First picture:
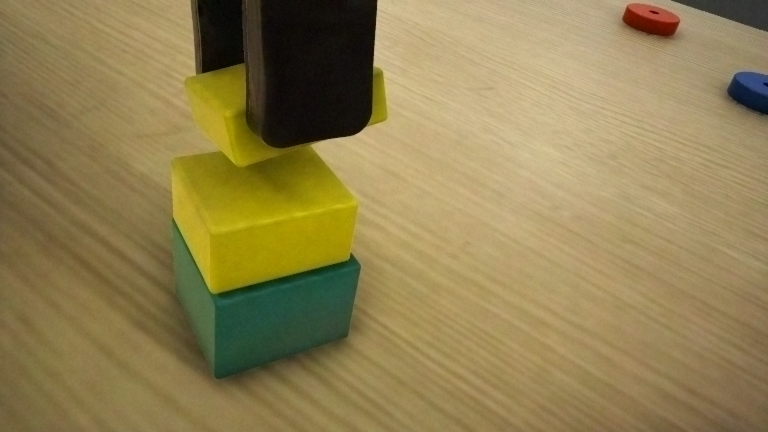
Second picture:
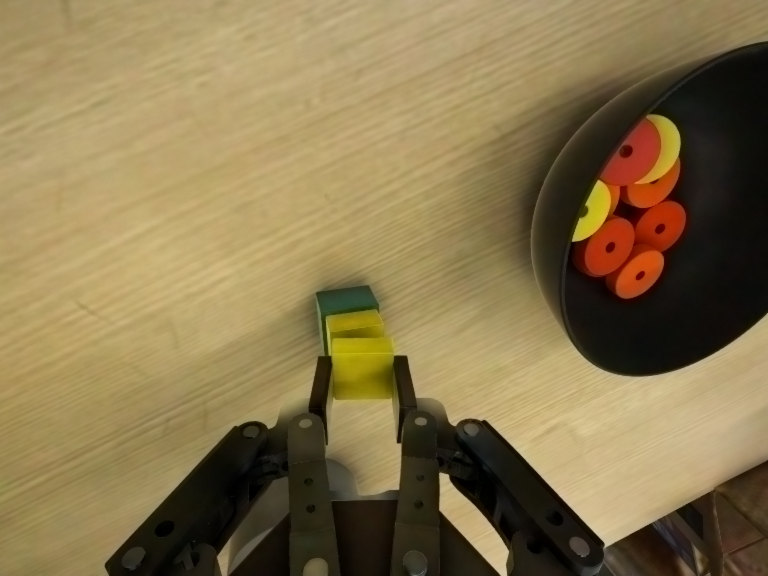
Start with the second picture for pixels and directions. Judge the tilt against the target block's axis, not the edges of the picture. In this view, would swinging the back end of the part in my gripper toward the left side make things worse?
Yes
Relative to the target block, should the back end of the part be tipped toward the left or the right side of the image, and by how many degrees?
Toward the right side, 15 degrees
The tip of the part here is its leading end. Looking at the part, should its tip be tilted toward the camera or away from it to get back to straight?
away
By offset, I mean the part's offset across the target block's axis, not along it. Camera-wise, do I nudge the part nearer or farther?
farther
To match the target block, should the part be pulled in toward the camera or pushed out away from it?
Pushed out
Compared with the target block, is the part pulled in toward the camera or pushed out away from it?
Pulled in
